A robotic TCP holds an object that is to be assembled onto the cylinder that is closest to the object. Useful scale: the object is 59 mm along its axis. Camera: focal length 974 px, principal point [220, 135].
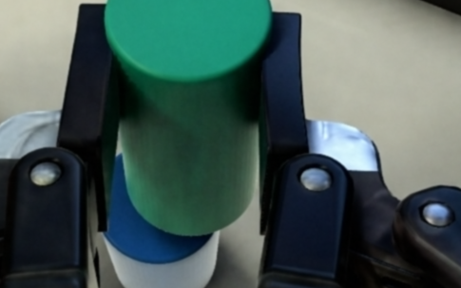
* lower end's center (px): [191, 178]
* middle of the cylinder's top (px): [158, 200]
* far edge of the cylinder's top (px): [154, 138]
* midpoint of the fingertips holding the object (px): [190, 42]
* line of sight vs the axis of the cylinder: 15.5 degrees
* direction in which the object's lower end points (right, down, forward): [-0.01, 0.53, 0.85]
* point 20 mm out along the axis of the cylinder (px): [155, 174]
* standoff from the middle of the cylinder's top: 5.9 mm
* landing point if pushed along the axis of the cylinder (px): [191, 186]
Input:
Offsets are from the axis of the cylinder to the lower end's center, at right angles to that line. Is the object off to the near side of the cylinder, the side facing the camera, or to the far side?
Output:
far
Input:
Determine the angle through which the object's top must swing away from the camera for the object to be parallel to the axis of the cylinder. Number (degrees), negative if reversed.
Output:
-12.9
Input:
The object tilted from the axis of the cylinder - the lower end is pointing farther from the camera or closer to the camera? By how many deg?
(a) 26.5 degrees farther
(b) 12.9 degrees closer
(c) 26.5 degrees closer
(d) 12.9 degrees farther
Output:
b
